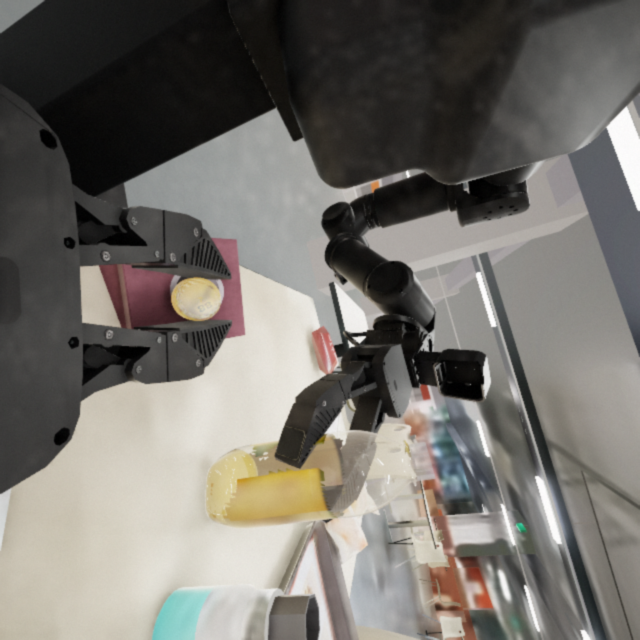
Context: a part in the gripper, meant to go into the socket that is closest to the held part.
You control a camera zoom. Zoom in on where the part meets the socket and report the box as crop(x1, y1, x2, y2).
crop(130, 260, 230, 360)
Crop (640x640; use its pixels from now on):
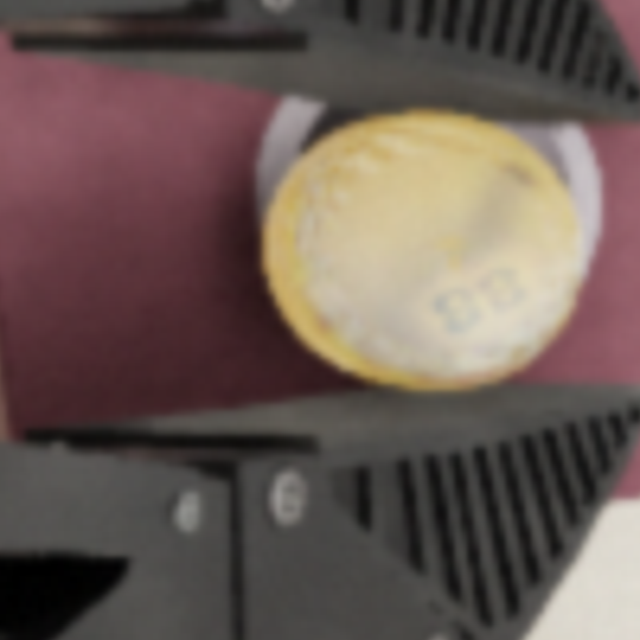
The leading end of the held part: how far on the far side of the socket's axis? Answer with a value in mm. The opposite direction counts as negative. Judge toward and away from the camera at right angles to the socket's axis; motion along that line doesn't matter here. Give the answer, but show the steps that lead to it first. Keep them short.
Leading end at x=413, y=251, socket at x=439, y=198
Gap along the axis ≈ 13.0 mm
Pushed straight in, it lands at x=378, y=250
Its miss has a component of 63.0 px closer to the camera
Scale that way ≈ 8.62 px/mm
Offset = 63.0 / 8.62 = 7.3 mm
Final answer: -7.3
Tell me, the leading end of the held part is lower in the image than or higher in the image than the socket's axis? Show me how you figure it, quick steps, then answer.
Leading end at x=413, y=251, socket at x=439, y=198
Gap along the axis ≈ 13.0 mm
Pushed straight in, it lands at x=378, y=250
Its miss has a component of 51.5 px down in the image
Scale that way ≈ 8.24 px/mm
Offset = 51.5 / 8.24 = 6.2 mm
Final answer: Lower
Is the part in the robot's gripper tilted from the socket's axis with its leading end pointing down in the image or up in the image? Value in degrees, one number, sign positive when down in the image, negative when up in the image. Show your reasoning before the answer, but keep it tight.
Leading end at x=413, y=251
10 mm back along its center line: x=431, y=251
If it were straight, that would be at x=442, y=252
The difference has a component of 0.7 px up in the image
At about 9.05 px/mm, that's 0.7 / 9.05 = 0.1 mm
Its rear end leans asin(0.1 / 10) = 1° that way, so its leading end points down in the image
Final answer: 1
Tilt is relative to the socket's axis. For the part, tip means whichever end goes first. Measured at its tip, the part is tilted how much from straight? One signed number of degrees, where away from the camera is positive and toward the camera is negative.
+6°
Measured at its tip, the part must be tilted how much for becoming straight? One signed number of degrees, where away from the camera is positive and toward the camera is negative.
-6°
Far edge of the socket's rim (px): x=572, y=199
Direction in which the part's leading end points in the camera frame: [-0.57, -0.07, 0.82]
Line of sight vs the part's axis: 11°
